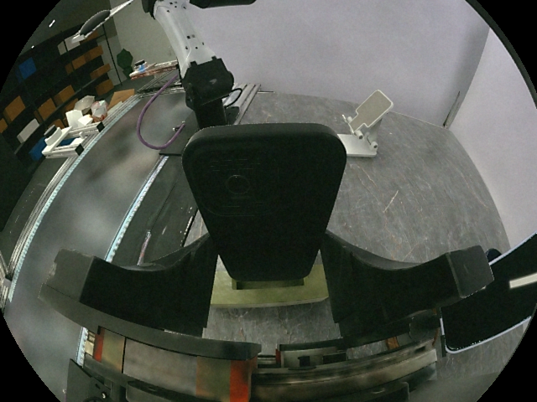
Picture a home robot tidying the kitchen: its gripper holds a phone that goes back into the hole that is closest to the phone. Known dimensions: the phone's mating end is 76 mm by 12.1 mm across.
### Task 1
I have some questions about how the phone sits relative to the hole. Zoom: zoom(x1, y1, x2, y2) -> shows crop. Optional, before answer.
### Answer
zoom(170, 100, 440, 370)
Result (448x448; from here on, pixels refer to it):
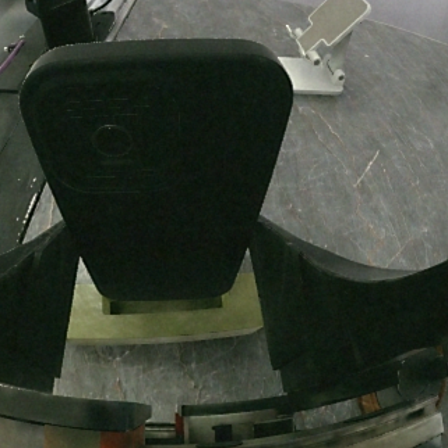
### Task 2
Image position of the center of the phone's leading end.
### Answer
[165, 292]
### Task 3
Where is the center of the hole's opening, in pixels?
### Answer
[165, 300]
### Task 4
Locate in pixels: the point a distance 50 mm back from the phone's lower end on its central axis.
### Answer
[163, 252]
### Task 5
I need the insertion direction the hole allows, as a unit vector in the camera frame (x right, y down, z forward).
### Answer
[0.02, 0.59, 0.81]
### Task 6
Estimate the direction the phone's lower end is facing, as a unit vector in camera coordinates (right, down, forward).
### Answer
[0.03, 0.69, 0.72]
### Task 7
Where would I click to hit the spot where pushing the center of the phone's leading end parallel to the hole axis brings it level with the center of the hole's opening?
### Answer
[165, 296]
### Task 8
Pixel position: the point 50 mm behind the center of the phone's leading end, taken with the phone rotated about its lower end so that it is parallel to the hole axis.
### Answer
[163, 265]
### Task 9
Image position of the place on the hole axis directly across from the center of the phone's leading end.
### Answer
[165, 296]
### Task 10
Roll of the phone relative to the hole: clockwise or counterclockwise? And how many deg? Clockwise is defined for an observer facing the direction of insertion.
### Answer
Clockwise, 2°
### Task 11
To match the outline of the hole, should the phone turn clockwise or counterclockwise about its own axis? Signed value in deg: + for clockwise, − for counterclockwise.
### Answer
-2
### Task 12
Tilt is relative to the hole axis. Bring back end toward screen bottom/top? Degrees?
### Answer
Toward screen bottom, 7°
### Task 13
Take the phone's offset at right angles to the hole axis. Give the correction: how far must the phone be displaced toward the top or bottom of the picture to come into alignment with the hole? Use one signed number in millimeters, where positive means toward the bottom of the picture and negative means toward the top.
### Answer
+2.8 mm
